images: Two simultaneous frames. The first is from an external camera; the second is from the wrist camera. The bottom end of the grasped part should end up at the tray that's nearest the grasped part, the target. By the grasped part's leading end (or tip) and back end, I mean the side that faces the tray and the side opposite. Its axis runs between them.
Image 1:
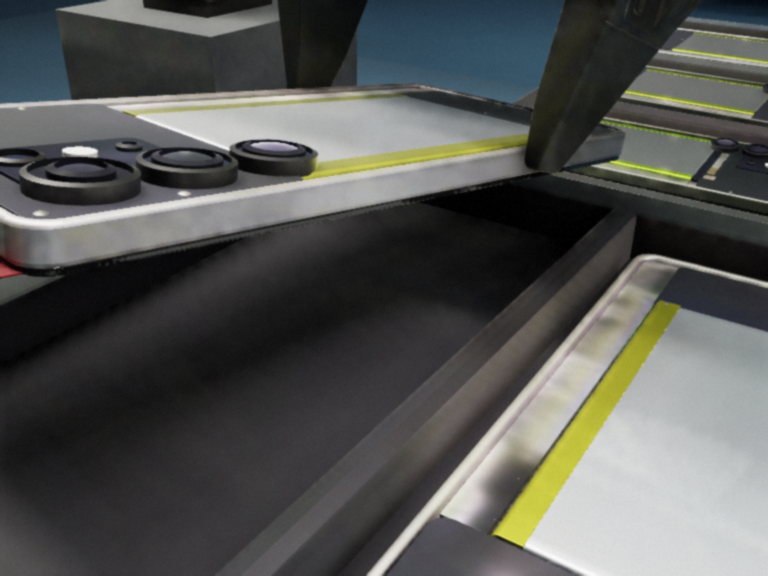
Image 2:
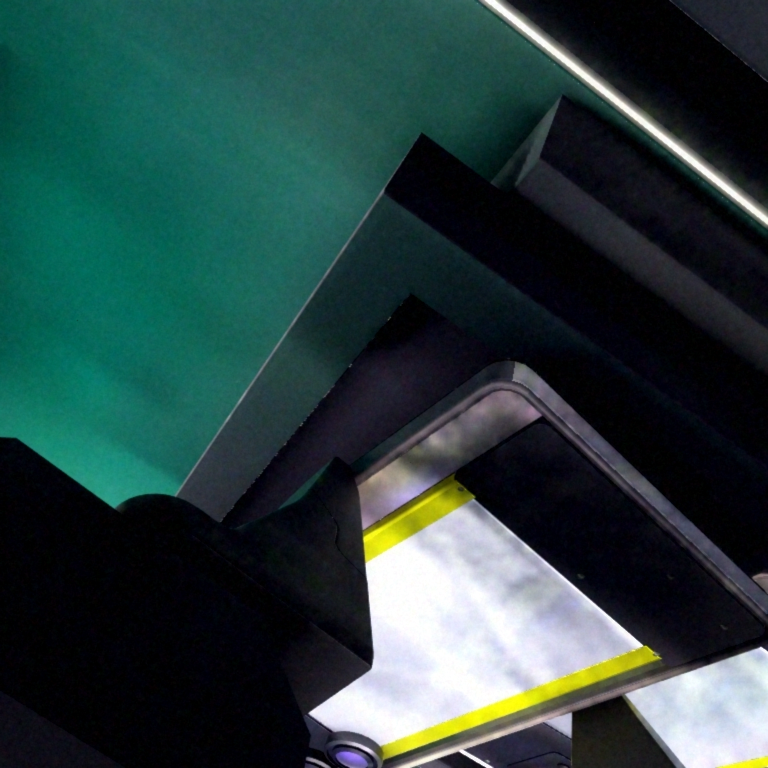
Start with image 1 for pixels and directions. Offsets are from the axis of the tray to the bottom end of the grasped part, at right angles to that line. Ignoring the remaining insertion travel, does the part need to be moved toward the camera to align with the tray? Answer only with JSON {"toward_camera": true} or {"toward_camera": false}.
{"toward_camera": true}
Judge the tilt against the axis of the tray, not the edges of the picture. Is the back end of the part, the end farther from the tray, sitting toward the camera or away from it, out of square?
Away from it
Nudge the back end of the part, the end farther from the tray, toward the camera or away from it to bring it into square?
Toward the camera
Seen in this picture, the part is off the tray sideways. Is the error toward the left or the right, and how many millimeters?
Toward the right, 5 mm
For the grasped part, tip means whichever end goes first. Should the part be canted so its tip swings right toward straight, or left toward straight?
Right
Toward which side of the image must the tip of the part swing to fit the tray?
Right
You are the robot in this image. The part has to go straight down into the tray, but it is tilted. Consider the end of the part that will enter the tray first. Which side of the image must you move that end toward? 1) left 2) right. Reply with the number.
2
